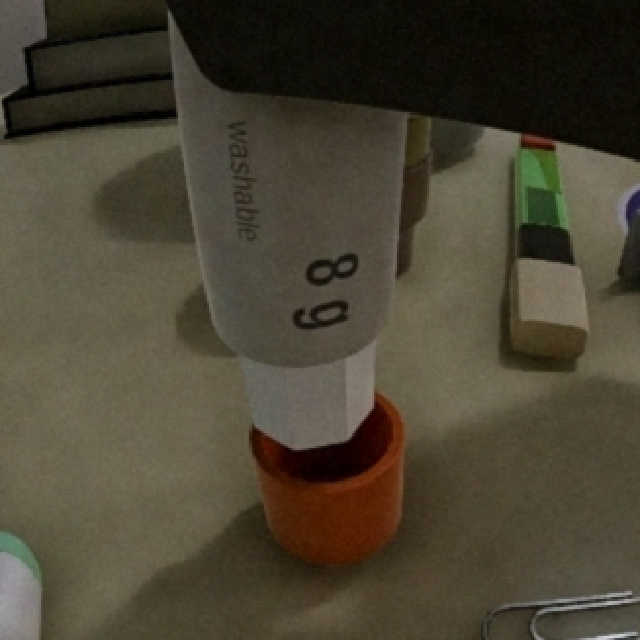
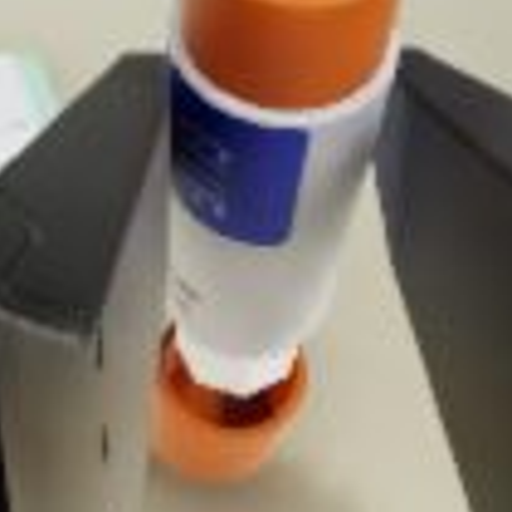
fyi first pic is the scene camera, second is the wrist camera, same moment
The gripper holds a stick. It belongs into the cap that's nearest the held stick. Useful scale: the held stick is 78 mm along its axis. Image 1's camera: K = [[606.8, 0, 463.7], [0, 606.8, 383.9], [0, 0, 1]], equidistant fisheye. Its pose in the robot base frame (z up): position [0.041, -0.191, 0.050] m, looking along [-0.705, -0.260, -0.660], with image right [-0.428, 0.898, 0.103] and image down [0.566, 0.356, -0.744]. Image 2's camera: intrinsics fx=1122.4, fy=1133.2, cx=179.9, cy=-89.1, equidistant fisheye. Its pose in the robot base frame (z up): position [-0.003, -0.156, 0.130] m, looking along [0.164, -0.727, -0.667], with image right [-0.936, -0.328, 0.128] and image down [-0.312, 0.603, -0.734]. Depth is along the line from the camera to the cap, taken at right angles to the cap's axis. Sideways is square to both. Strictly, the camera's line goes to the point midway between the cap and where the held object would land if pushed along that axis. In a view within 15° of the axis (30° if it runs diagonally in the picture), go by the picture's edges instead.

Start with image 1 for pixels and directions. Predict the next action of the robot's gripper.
Swing the stick's tail end 6.5 deg away from the camera, pivoting on its bottom. Shift the stick 2 mm right. Then push it straight in.

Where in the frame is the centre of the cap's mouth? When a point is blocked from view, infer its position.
(326, 430)

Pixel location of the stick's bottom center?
(310, 398)

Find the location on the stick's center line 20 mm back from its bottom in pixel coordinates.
(300, 277)

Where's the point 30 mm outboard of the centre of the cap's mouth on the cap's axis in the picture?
(315, 232)

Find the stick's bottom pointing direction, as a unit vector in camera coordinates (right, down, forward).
[-0.13, 0.66, 0.74]

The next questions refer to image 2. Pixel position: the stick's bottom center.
(238, 338)

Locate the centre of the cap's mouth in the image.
(231, 368)

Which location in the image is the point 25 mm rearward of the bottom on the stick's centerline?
(252, 249)

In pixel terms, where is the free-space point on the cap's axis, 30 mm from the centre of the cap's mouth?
(274, 260)

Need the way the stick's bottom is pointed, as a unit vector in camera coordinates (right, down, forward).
[-0.02, 0.71, 0.70]

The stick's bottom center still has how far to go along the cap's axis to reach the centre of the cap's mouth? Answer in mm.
6 mm

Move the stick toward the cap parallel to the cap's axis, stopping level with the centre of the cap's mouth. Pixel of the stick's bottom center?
(231, 355)

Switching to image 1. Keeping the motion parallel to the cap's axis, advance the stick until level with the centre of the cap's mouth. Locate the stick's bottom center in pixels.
(313, 428)
